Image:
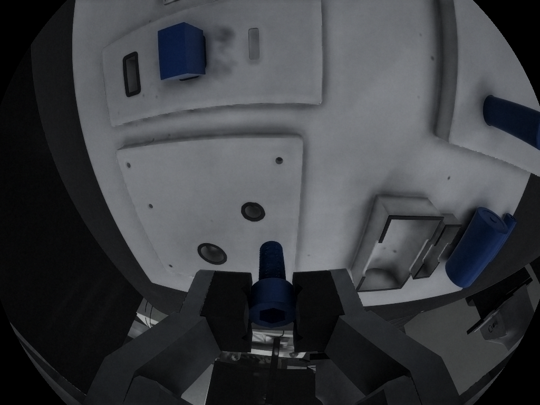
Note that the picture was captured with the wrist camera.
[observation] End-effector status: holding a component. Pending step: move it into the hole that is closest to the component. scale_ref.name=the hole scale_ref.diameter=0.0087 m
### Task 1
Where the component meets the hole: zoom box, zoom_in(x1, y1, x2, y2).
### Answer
zoom_in(180, 70, 410, 300)
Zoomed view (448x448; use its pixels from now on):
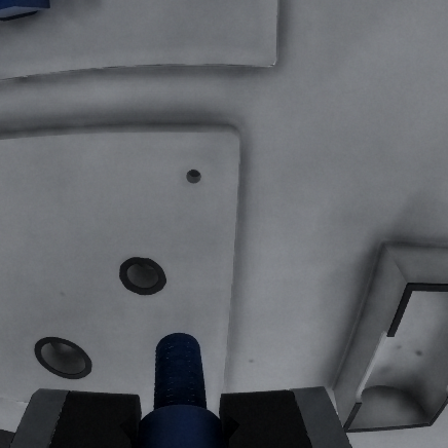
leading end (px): (178, 348)
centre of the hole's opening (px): (142, 276)
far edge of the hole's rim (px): (139, 289)
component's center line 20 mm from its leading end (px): (179, 430)
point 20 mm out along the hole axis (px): (126, 327)

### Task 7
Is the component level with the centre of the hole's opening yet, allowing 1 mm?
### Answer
no
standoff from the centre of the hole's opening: 0.0334 m
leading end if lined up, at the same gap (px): (112, 370)
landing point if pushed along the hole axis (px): (192, 253)

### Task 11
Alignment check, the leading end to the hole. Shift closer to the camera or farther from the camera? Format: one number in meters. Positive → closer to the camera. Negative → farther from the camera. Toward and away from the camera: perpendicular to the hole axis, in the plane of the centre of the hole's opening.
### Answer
-0.0112

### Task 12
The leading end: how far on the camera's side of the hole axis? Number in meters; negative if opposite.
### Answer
0.0112

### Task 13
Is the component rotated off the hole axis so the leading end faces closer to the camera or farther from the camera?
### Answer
farther

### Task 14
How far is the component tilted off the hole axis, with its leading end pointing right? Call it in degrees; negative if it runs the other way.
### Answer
-5.0

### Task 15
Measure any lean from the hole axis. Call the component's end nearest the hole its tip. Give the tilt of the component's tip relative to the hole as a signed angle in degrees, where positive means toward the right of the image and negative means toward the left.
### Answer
-5.0°
